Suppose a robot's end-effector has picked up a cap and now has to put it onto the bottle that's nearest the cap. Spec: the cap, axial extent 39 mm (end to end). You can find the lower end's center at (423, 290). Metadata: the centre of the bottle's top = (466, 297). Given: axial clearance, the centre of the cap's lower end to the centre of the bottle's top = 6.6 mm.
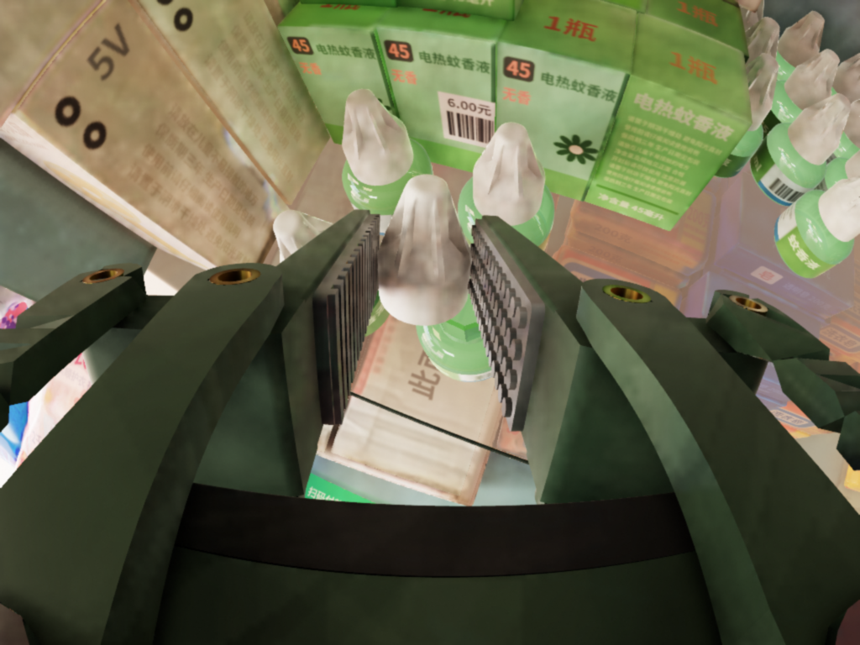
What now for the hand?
Tilt the cap's top 12.2° left and 19.6° towards the camera, pivoting on its lower end. Move the cap 12 mm right and 3 mm towards the camera. Then slide it straight on.

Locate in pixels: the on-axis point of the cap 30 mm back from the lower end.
(426, 212)

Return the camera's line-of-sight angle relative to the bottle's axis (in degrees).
18.5°

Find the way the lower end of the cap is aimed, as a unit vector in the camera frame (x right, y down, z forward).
[-0.03, 0.60, 0.80]

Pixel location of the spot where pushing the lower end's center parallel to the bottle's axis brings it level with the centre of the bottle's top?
(426, 297)

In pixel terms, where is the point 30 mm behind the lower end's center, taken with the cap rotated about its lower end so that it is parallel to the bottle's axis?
(407, 248)
